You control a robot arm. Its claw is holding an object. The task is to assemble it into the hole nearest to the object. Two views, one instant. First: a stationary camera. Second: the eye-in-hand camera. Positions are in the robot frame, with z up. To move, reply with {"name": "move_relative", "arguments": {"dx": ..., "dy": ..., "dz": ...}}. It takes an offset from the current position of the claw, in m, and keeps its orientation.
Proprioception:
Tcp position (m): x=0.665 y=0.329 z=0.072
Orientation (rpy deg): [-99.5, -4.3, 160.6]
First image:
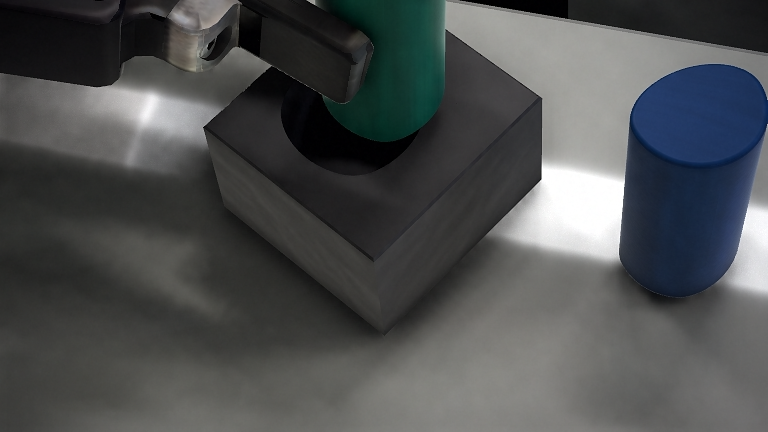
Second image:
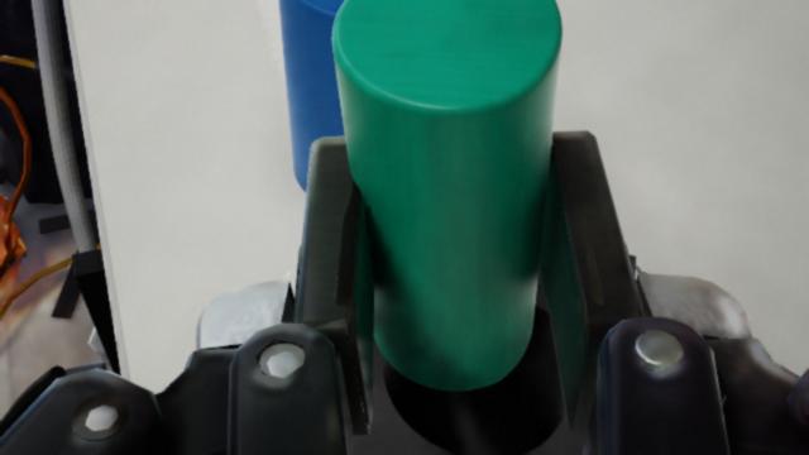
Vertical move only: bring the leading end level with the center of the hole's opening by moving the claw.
{"name": "move_relative", "arguments": {"dx": 0.000, "dy": 0.000, "dz": -0.006}}
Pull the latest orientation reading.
[-99.5, -4.3, 160.6]
